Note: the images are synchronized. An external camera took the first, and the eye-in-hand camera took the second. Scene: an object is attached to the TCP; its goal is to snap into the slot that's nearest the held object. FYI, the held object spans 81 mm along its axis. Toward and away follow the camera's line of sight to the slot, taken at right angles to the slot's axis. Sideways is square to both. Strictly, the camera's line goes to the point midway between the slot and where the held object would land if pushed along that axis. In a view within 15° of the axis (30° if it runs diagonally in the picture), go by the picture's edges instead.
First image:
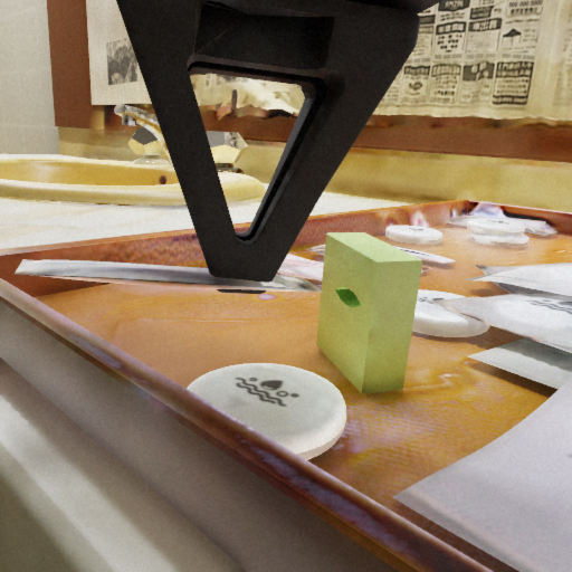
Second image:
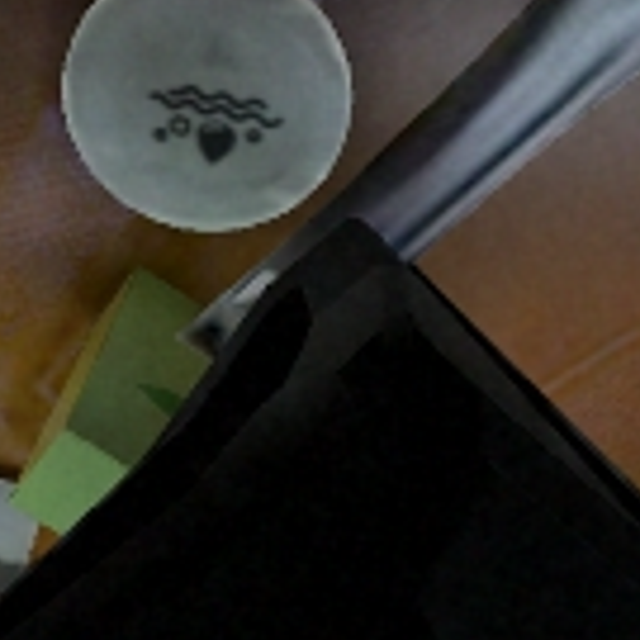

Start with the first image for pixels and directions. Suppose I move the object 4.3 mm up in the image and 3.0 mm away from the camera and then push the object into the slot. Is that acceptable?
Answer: Not yet. That move goes the wrong way. Swing the object's rear end 6° down in the image and 4° towards the camera, pivoting on its leading end. Shift the object 4.3 mm down in the image and 3.0 mm away from the camera. Then guide it straight in.
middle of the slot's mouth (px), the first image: (347, 296)
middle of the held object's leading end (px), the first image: (314, 284)
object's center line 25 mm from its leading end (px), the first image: (231, 279)
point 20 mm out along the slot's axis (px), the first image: (287, 300)
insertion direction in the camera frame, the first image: [0.94, -0.05, 0.34]
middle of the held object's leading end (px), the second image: (222, 371)
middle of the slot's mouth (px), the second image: (189, 413)
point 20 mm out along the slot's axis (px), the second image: (267, 316)
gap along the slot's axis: 12.2 mm
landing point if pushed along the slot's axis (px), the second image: (174, 432)
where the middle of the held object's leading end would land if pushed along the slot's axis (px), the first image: (351, 282)
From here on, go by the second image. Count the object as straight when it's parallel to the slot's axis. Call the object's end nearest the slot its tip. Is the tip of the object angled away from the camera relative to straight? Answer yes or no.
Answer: yes
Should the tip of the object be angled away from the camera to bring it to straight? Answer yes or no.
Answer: no
